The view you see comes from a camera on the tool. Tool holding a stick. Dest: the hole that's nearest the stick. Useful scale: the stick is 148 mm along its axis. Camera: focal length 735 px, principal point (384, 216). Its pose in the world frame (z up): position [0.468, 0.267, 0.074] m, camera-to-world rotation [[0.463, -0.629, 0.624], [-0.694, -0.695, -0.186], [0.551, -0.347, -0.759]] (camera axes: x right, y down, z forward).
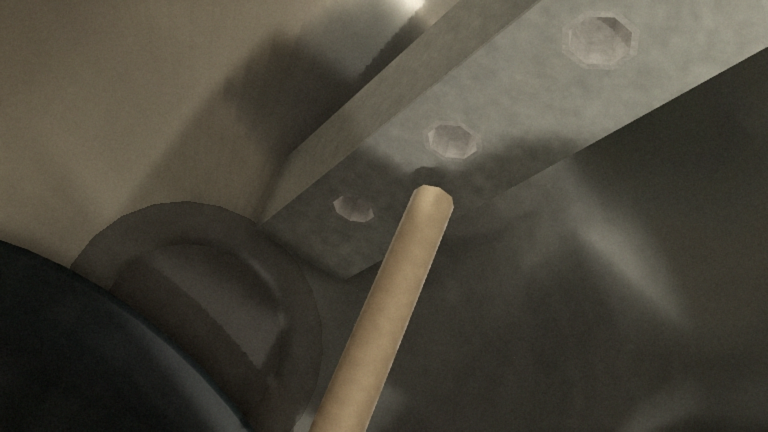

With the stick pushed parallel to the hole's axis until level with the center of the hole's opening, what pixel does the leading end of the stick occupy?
(447, 152)
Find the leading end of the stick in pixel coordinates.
(433, 198)
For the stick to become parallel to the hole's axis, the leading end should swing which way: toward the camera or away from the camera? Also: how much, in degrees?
Away, 1.0°
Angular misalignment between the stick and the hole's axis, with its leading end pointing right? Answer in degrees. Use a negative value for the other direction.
5.3
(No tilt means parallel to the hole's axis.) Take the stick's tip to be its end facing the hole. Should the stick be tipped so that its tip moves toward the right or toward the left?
Its tip should move toward the left.
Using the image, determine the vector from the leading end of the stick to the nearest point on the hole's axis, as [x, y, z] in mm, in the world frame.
[-0.5, 1.7, 4.4]
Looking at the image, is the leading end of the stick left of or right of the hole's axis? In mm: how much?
Left, 0.5 mm
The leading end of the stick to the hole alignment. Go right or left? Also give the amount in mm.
Right, 0.5 mm
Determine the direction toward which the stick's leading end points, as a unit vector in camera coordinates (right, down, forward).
[0.35, -0.77, 0.53]
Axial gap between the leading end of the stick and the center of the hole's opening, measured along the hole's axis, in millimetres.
15.9 mm
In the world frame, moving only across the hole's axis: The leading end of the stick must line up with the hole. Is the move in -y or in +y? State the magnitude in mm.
+y, 1.7 mm
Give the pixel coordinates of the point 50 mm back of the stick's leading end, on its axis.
(361, 372)
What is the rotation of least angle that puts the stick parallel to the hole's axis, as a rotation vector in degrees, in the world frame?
[-1, 3, 4]
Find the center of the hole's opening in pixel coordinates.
(452, 141)
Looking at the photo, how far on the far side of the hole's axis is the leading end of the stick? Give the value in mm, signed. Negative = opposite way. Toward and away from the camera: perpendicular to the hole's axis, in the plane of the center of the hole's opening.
4.7
